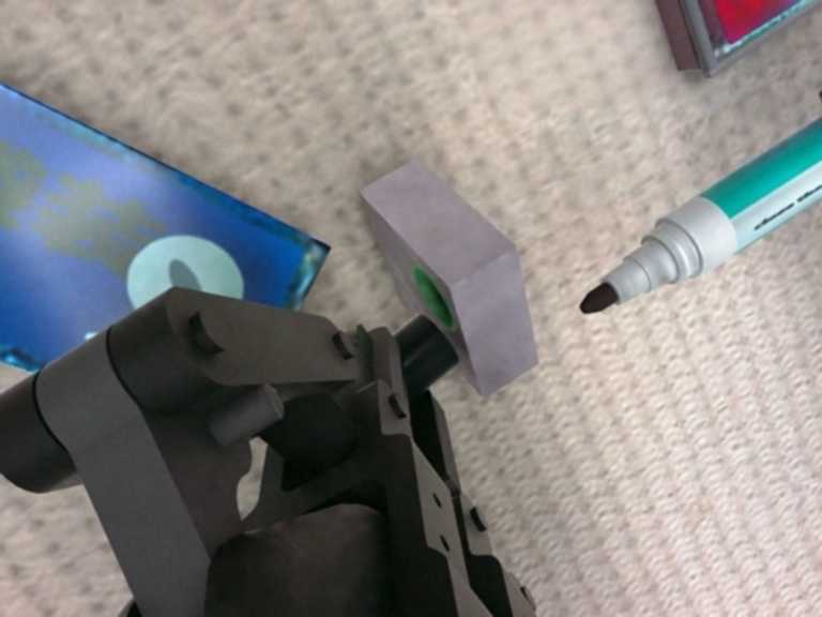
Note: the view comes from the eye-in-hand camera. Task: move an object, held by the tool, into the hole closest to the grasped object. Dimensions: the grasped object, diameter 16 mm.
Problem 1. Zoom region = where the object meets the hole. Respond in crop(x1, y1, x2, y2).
crop(310, 230, 550, 470)
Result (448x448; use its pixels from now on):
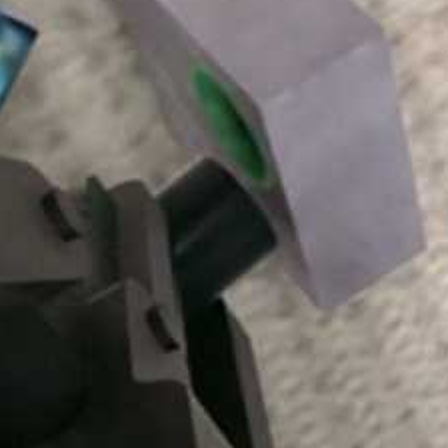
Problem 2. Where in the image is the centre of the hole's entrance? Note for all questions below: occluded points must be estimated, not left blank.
(230, 126)
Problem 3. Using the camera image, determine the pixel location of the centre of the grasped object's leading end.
(241, 201)
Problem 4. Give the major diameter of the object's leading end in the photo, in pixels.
121 px
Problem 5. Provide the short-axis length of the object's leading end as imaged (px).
22 px
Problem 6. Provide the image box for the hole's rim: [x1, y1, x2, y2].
[194, 69, 266, 182]
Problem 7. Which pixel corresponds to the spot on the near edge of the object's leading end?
(251, 196)
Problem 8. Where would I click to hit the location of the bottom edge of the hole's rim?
(264, 182)
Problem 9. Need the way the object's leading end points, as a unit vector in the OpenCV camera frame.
[0.77, -0.61, 0.18]
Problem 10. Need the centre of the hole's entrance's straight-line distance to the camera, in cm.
18.8 cm
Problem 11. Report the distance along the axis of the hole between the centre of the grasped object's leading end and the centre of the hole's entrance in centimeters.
0.4 cm
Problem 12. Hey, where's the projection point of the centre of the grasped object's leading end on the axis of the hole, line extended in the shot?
(206, 140)
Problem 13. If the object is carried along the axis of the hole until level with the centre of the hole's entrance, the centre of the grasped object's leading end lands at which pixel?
(264, 186)
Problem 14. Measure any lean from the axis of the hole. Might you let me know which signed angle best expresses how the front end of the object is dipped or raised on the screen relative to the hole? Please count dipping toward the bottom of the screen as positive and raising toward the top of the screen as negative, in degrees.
-7°
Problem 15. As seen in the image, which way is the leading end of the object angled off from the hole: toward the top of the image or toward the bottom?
top
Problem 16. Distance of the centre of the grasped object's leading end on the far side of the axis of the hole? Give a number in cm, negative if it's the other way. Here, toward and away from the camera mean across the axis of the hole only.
0.2
